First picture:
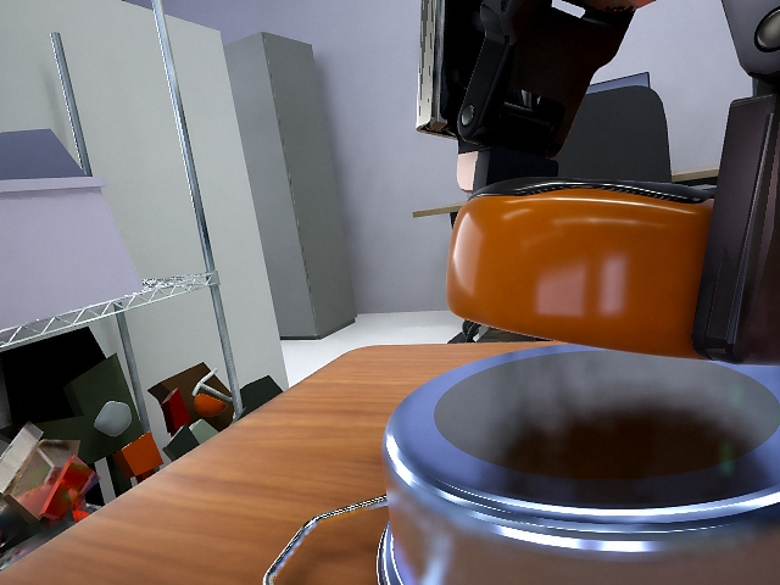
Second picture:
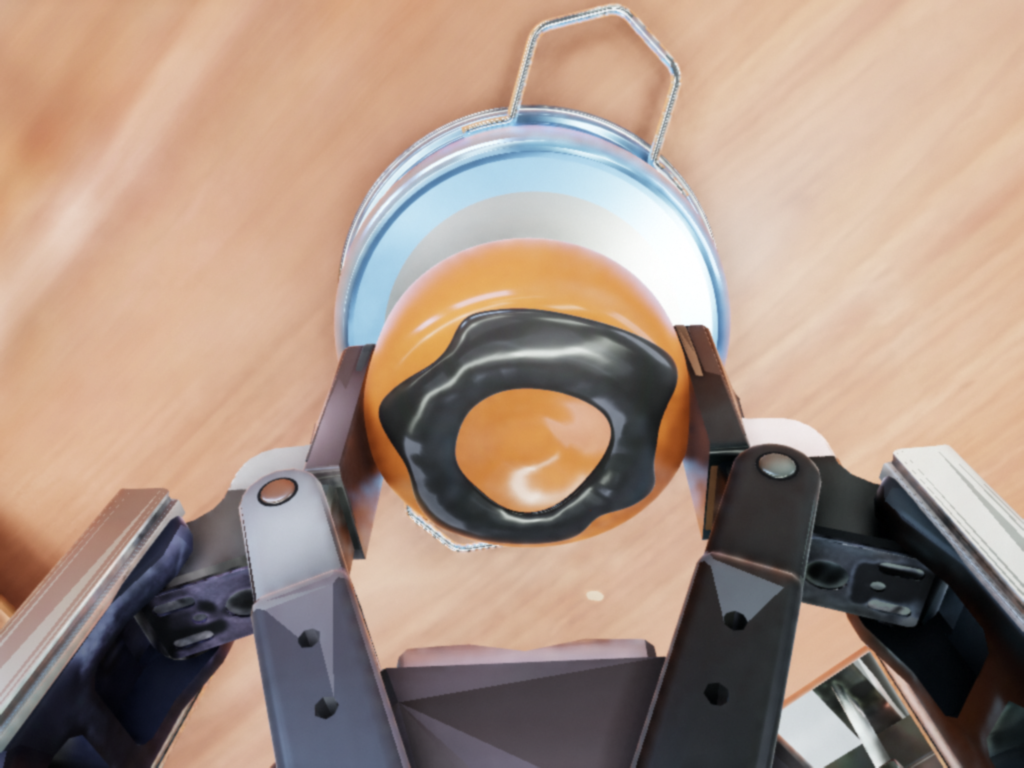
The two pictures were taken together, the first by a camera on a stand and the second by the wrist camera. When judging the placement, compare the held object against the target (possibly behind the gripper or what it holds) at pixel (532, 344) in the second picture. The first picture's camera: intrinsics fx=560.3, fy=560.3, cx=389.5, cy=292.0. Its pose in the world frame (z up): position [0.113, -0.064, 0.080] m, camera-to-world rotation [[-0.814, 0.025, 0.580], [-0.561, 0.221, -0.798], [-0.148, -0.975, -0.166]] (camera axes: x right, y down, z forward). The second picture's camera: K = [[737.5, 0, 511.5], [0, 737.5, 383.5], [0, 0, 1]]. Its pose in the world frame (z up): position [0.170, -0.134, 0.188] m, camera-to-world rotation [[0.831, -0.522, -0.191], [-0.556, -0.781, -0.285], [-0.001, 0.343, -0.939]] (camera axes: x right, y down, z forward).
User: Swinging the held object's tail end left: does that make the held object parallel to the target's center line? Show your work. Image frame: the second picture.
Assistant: Leading end at (527, 367)
20 mm back along its center line: (527, 431)
If it were straight, that would be at (529, 404)
The difference has a component of 3.6 px left
At about 5.62 px/mm, that's 3.6 / 5.62 = 0.6 mm
Its tail end leans asin(0.6 / 20) = 2° that way, so its leading end points right
Final answer: No

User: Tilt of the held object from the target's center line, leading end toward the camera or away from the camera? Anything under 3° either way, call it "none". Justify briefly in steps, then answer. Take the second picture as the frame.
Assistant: If it were straight, the held object would be seen about 19° from end-on
It's seen about 35° from end-on
Its tail end leans 35 - 19 = 16° away from the camera, so its leading end points toward the camera
Final answer: Toward

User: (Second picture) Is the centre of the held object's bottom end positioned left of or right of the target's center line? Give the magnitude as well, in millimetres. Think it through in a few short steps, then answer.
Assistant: Leading end at (527, 367), target at (532, 344)
Gap along the axis ≈ 14.8 mm
Pushed straight on, it lands at (526, 345)
Its miss has a component of 6.7 px left
Scale that way ≈ 4.54 px/mm
Offset = 6.7 / 4.54 = 1.5 mm
Final answer: Left, 1.5 mm
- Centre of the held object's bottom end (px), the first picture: (589, 330)
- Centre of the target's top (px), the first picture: (590, 398)
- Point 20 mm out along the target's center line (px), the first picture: (581, 305)
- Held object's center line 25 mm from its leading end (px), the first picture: (607, 206)
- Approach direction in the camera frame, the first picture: [0.15, 0.97, 0.17]
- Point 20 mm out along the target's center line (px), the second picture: (535, 374)
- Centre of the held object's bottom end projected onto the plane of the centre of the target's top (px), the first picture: (596, 399)
